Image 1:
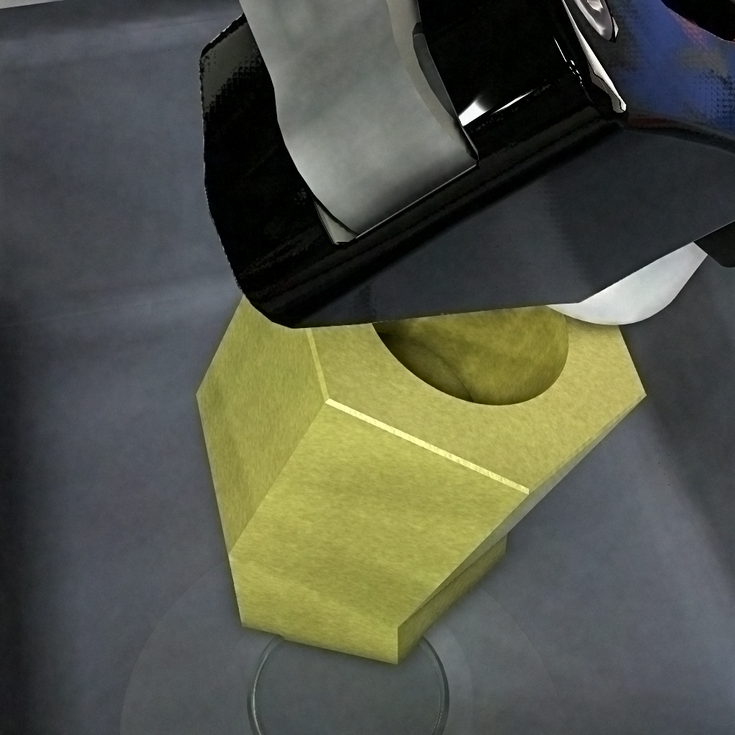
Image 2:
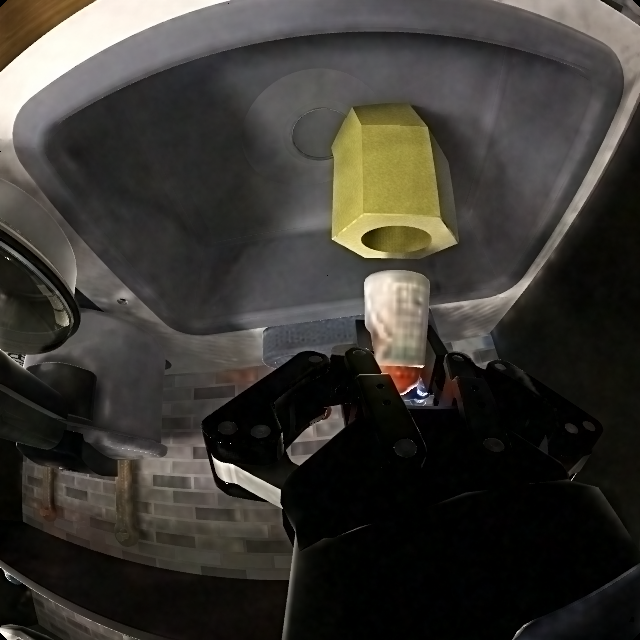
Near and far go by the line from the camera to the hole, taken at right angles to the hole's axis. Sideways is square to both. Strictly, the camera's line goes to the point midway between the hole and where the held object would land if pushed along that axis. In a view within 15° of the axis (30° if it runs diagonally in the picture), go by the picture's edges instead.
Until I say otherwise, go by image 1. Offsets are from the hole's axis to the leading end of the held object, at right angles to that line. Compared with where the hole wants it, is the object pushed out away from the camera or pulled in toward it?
Pushed out

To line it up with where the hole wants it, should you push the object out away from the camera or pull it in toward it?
Pull in

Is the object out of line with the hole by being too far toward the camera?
No

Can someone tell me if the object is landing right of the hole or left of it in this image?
It's landing right of it.

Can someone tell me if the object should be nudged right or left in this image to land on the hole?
It should be nudged left.

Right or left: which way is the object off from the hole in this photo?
It's off to the right.

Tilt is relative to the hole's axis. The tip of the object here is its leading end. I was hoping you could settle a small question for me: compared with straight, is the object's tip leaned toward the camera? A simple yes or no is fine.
No

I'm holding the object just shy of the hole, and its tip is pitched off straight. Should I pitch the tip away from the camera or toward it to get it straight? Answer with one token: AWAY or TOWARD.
TOWARD
